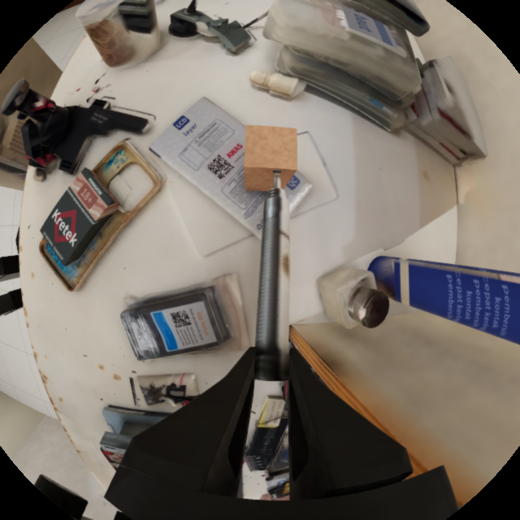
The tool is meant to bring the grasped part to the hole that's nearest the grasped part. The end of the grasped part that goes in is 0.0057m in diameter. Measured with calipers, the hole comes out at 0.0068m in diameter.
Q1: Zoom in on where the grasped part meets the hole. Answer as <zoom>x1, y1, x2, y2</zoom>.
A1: <zoom>230, 130, 330, 230</zoom>
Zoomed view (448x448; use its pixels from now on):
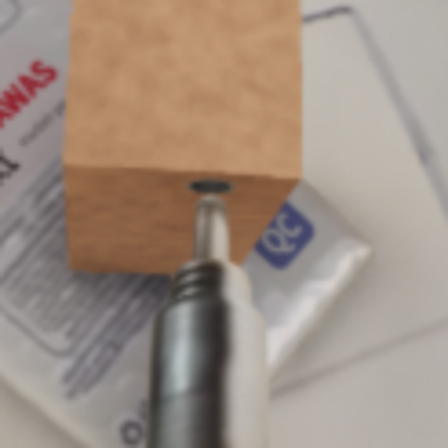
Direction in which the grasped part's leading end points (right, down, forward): [0.06, -0.91, 0.40]
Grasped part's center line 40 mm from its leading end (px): (207, 408)

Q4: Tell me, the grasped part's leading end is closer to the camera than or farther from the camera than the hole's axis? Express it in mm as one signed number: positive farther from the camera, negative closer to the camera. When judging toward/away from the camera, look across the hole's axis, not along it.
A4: -3.3

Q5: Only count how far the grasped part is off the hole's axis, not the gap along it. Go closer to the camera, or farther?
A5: Farther.

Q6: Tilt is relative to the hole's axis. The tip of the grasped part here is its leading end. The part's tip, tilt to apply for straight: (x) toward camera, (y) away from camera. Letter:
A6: x

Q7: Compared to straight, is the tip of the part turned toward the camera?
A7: No
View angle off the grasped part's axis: 44 deg
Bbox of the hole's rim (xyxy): [190, 180, 231, 193]
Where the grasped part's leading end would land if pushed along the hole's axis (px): (211, 180)
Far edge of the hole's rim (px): (210, 193)
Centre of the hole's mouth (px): (210, 186)
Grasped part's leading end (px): (211, 206)

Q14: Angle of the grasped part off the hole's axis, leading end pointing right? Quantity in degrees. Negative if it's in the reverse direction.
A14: 0
